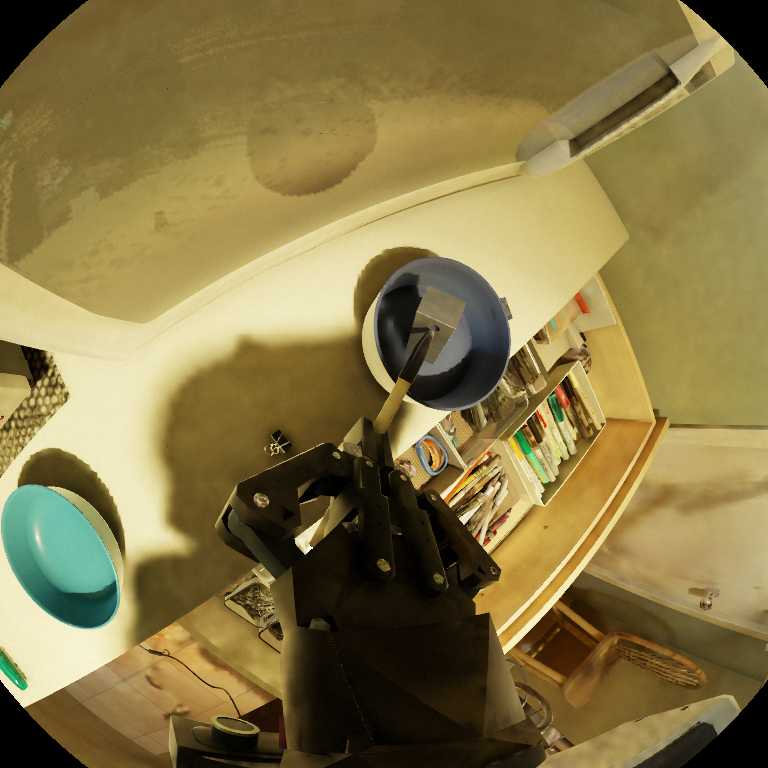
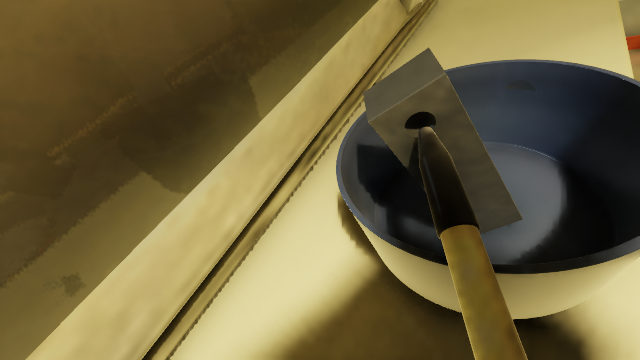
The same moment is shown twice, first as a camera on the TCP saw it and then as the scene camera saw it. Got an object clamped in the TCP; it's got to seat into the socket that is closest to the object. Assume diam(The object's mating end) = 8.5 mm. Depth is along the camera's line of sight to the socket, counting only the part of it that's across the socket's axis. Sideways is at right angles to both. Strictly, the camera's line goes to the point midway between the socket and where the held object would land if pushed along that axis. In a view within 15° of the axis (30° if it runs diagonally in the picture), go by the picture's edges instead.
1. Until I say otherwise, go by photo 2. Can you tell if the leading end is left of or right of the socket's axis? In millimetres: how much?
right, 0.6 mm
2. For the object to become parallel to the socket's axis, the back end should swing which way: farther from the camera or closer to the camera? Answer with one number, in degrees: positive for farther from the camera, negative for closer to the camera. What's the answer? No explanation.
-7
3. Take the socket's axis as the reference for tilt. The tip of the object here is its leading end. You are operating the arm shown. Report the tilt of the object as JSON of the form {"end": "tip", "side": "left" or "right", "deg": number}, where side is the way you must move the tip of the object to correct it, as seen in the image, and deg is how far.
{"end": "tip", "side": "left", "deg": 2}
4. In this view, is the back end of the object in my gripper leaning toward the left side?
Yes
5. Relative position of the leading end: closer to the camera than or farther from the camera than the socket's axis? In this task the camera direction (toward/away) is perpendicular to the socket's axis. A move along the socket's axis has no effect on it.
farther
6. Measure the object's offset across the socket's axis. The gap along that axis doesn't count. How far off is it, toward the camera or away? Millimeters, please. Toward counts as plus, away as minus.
-1.7 mm
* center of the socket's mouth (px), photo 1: (432, 326)
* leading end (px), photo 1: (431, 330)
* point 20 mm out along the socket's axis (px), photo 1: (419, 356)
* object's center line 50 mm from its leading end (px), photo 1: (391, 405)
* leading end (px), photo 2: (424, 131)
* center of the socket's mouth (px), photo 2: (420, 124)
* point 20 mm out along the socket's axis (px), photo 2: (437, 169)
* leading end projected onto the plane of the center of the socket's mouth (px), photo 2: (423, 128)
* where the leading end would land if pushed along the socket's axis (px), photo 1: (432, 328)
